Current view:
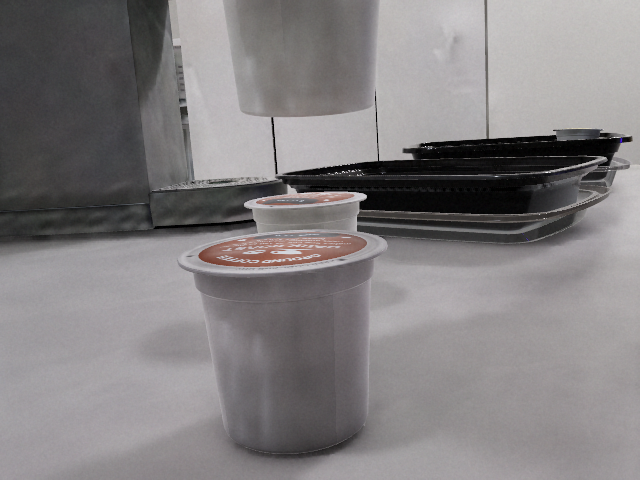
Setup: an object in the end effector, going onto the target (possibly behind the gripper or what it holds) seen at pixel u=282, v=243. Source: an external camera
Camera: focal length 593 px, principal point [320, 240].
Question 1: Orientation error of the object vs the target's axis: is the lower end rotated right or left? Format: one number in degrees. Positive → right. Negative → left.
-1
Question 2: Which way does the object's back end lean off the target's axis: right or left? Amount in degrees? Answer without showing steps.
Right, 1°
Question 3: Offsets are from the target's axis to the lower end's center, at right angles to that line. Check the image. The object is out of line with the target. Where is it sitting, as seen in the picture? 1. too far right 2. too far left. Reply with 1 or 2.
1
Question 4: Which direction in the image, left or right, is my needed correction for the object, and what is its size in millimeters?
Left, 8.9 mm
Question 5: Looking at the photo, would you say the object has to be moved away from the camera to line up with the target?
No
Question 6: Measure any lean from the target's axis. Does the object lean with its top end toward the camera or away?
toward
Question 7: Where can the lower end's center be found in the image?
[307, 108]
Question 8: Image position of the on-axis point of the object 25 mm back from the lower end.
[302, 11]
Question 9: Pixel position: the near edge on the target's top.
[281, 263]
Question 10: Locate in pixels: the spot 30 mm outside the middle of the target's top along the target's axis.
[273, 118]
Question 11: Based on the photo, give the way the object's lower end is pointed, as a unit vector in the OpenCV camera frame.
[0.05, 0.94, 0.33]
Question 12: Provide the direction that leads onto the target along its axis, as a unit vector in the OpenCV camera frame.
[0.07, 0.98, 0.18]
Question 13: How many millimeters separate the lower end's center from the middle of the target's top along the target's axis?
32.6 mm
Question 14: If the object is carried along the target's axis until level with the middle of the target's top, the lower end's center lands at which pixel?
[315, 225]
